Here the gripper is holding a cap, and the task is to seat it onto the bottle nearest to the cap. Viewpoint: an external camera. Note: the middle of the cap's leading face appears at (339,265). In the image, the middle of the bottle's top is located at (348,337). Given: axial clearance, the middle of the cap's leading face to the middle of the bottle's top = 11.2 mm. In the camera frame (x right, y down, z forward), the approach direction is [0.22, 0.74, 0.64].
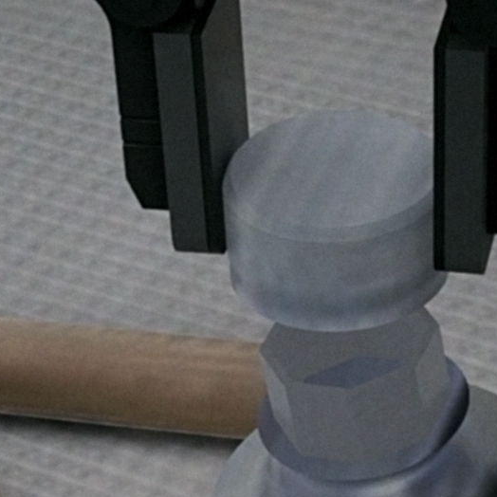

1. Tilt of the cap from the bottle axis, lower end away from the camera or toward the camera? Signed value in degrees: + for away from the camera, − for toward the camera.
-1

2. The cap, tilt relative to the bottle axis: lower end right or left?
Left

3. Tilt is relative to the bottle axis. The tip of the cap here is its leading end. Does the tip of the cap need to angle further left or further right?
Further right

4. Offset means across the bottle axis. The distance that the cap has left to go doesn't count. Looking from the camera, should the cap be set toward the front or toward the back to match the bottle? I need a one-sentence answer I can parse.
It should be set toward the front.

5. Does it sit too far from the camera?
Yes.

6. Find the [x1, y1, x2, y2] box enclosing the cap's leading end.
[229, 202, 450, 331]

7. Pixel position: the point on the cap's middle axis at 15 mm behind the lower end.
(335,176)

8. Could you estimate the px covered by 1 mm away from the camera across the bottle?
4.3

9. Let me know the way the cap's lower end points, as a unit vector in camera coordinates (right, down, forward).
[0.10, 0.77, 0.63]

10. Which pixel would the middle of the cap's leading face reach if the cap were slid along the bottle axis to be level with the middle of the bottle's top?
(351,325)
